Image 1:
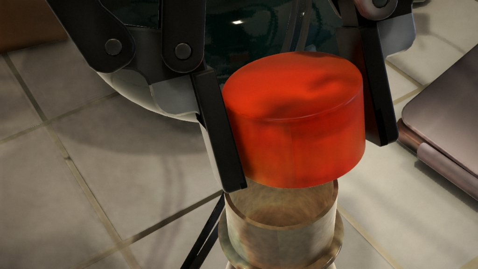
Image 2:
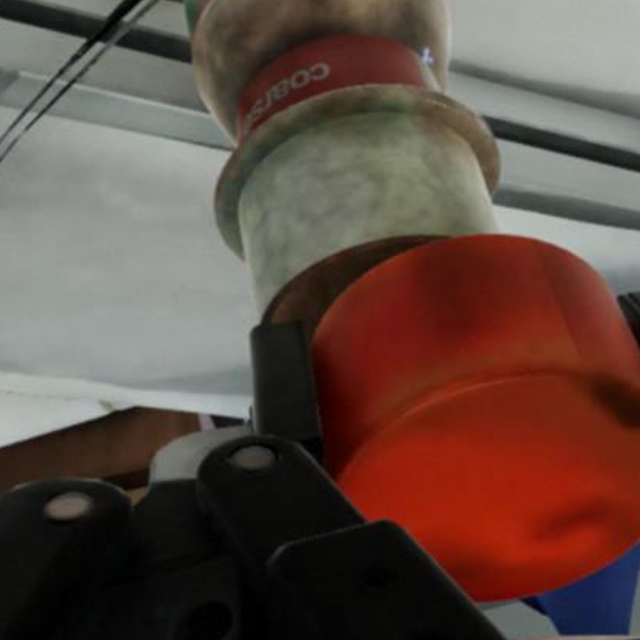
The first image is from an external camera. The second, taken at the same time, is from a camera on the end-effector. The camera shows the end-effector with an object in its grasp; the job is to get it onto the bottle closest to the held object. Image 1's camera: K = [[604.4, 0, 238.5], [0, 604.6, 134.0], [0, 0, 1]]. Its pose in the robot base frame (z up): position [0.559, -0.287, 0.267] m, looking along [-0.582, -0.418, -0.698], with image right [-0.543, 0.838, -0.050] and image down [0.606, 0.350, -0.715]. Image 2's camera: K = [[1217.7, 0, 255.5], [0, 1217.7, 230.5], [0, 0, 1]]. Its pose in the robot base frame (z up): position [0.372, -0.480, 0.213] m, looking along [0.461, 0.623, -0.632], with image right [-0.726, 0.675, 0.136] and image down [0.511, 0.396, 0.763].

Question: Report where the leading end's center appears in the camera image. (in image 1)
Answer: (298, 147)

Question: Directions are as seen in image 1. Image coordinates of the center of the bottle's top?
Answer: (280, 183)

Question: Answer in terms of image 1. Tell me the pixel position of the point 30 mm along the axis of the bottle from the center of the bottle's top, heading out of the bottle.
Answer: (280, 117)

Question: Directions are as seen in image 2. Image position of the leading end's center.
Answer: (463, 356)

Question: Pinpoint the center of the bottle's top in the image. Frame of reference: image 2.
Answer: (389, 319)

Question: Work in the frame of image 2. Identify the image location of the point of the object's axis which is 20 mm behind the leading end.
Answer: (498, 470)

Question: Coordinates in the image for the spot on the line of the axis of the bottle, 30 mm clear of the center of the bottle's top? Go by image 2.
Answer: (438, 510)

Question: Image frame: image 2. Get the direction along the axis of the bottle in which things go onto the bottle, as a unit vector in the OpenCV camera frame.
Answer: [-0.14, -0.76, 0.63]

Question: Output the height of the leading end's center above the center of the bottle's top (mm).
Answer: 10.4 mm

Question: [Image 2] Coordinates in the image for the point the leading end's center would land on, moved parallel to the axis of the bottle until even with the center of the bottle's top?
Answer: (445, 295)

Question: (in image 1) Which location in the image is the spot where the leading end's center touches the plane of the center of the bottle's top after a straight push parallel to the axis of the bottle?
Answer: (298, 169)

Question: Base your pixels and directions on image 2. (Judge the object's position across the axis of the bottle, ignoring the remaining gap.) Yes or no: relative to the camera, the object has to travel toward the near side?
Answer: No

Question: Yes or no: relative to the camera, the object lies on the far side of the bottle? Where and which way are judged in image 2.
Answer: No

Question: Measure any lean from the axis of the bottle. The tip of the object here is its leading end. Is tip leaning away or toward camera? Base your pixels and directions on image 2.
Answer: away
